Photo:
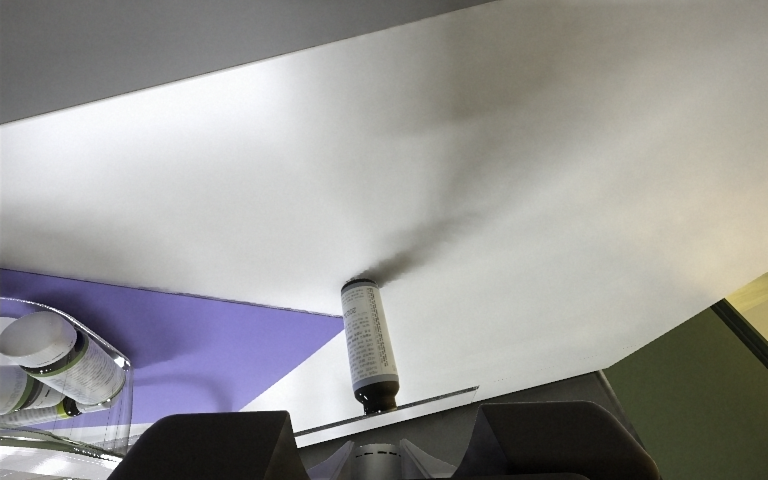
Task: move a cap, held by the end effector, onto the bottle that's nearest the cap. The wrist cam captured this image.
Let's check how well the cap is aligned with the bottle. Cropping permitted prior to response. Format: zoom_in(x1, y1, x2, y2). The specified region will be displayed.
zoom_in(310, 370, 420, 480)
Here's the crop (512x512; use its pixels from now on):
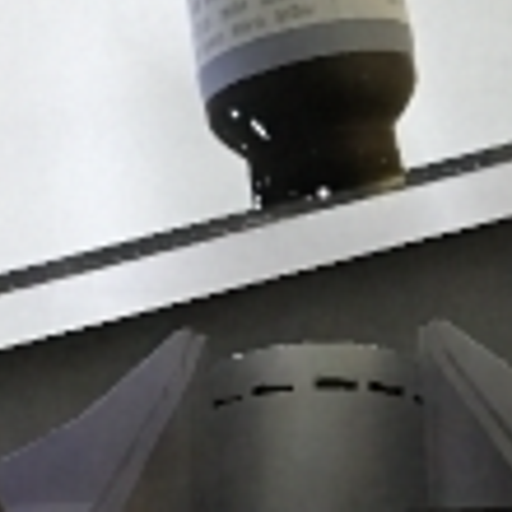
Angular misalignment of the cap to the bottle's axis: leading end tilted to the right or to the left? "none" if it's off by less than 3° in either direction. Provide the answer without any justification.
right
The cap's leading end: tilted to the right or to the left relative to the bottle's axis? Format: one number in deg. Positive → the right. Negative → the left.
9
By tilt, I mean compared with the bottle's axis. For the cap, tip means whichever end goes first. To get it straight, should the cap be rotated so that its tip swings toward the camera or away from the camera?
Toward the camera
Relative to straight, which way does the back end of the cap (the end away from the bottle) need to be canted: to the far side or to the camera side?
Far side
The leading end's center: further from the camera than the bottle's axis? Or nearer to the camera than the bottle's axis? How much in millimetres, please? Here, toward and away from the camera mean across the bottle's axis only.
Can't tell exactly from this view: probably between 6.0 mm nearer and 6.0 mm further. I'd look again from closer, or from another side.
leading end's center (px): (313, 375)
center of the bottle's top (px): (330, 194)
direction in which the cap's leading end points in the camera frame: [-0.03, -0.67, 0.74]
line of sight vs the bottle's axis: 81°
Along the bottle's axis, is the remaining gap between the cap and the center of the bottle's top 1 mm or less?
no
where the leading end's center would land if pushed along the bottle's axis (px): (286, 201)
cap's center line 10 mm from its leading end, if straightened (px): (334, 503)
